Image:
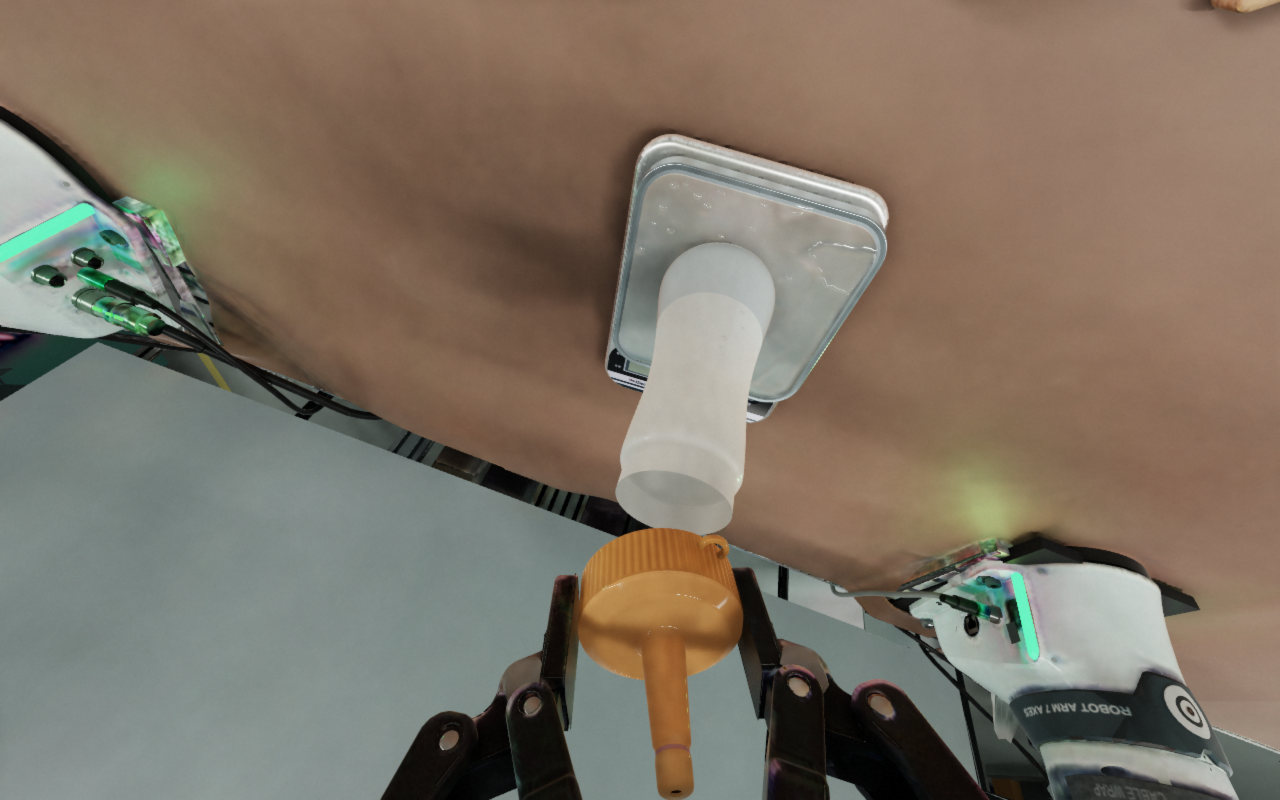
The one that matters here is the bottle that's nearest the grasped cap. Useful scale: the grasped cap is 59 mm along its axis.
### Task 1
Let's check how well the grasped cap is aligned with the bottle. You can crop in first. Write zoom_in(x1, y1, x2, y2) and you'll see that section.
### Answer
zoom_in(440, 290, 950, 800)
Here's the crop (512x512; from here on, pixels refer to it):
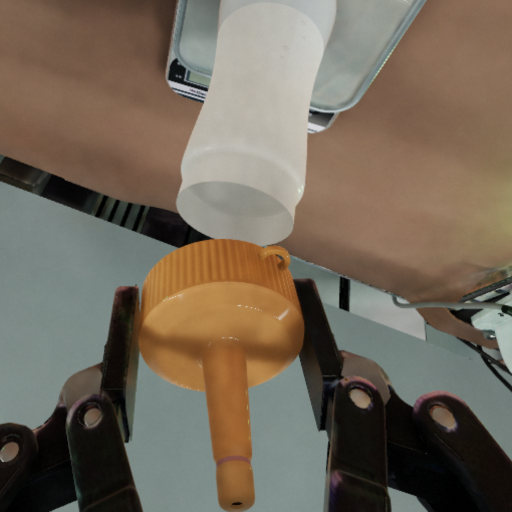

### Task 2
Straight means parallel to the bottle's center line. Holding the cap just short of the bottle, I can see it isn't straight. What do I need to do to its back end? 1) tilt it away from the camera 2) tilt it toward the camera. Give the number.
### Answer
1

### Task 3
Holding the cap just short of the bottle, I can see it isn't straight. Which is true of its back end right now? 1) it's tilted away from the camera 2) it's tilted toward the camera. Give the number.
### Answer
2

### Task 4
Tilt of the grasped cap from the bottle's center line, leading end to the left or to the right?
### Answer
left

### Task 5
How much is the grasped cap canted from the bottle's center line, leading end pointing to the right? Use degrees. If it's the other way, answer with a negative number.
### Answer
-14

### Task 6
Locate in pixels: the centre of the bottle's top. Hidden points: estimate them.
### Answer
[238, 188]

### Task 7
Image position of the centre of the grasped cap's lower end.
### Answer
[218, 295]

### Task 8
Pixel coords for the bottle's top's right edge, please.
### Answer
[298, 202]

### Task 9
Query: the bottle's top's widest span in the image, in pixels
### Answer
120

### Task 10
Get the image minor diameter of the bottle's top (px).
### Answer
66

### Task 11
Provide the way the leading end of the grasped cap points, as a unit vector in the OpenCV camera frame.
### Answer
[-0.04, -0.46, 0.89]

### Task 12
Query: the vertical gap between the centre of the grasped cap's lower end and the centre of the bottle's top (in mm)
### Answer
45.4

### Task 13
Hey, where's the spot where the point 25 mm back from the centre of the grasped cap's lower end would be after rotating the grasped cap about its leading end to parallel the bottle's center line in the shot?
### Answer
[201, 374]

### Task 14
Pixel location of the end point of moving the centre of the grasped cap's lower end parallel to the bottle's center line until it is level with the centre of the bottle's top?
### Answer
[241, 188]

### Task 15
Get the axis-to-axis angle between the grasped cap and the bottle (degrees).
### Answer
26
